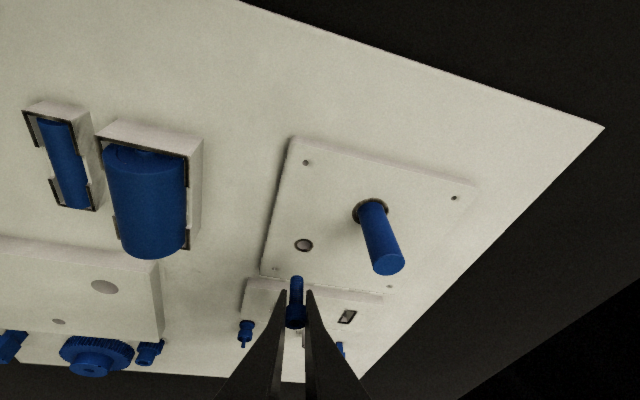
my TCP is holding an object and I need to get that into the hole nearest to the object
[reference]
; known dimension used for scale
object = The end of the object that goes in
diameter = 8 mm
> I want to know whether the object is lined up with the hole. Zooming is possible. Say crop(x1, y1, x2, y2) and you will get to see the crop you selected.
crop(260, 210, 370, 320)
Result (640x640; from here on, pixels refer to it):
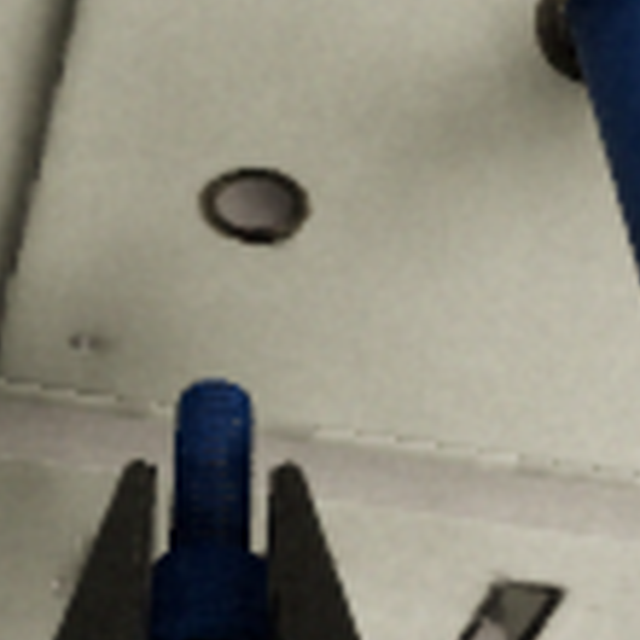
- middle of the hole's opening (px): (255, 207)
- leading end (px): (215, 403)
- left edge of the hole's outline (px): (215, 206)
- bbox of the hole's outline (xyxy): [215, 179, 294, 233]
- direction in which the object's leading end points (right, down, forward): [-0.04, -0.58, 0.81]
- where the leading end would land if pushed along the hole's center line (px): (222, 234)

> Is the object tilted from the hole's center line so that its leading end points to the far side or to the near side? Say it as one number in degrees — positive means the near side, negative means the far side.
-2

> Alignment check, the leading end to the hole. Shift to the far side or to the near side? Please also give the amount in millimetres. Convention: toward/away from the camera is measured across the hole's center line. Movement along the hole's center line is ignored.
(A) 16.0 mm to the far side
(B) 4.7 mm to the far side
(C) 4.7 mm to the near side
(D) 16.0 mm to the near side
C

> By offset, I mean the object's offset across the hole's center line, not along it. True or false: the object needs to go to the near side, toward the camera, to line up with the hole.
True
